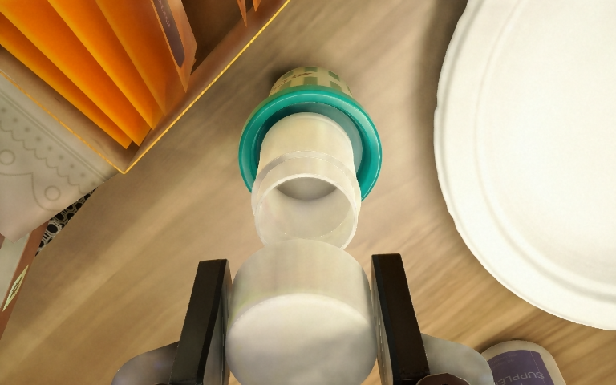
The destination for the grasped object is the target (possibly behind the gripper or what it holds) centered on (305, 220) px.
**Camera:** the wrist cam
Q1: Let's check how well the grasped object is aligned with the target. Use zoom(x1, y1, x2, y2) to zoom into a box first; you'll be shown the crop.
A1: zoom(220, 105, 500, 385)
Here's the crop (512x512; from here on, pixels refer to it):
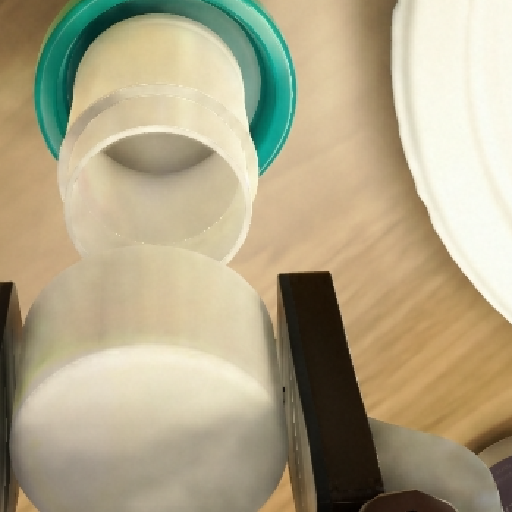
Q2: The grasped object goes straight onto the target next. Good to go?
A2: Not yet. Tilt the grasped object's tail end 4 degrees towards the camera, pivoting on its leading end. Then push it straight on.
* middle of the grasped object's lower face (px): (148, 347)
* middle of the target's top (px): (157, 211)
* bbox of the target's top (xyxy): [63, 125, 252, 291]
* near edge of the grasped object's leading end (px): (152, 243)
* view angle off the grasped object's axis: 40 degrees
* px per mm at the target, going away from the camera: 5.6
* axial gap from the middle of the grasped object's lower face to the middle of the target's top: 35.7 mm
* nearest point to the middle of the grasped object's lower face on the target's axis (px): (152, 347)
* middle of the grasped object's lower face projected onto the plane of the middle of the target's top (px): (153, 212)
